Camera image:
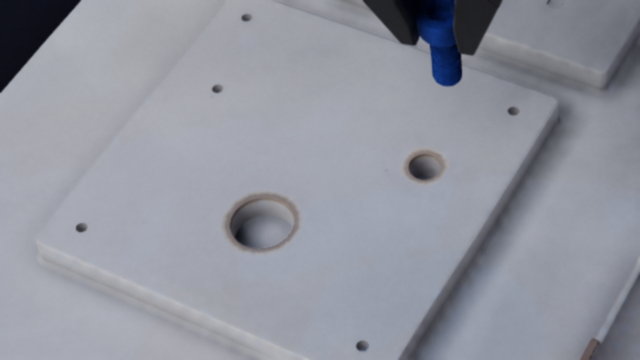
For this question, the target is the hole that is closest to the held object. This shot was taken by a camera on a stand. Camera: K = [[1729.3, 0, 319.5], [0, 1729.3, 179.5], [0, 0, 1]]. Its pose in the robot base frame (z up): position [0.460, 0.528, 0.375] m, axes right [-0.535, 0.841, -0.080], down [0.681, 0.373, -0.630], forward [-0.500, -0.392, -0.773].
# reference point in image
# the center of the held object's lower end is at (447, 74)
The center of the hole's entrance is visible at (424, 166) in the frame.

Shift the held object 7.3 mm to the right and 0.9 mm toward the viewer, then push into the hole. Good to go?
Not yet. That move goes the wrong way. Tilt the held object's top 3° to the right and 6° away from the viewer, pivoting on its bottom. Move the held object 7.3 mm to the left and 0.9 mm toward the viewer. Then guide it straight in.

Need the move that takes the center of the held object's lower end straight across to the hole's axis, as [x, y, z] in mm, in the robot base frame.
[4.6, -5.8, 0.0]

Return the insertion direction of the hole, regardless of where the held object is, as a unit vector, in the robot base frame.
[0.00, 0.00, -1.00]

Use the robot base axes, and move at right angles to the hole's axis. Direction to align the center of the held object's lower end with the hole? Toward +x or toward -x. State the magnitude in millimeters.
+x, 4.6 mm

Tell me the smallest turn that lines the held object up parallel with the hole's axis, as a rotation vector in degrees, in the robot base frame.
[1, -7, 0]

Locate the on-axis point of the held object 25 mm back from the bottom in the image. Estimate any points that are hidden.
(440, 16)

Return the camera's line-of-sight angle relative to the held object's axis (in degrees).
36°

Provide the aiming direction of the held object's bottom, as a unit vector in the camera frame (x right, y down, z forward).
[0.13, 0.54, 0.83]

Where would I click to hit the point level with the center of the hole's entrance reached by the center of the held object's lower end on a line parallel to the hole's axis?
(450, 162)

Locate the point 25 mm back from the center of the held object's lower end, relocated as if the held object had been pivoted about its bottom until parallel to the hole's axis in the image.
(445, 8)
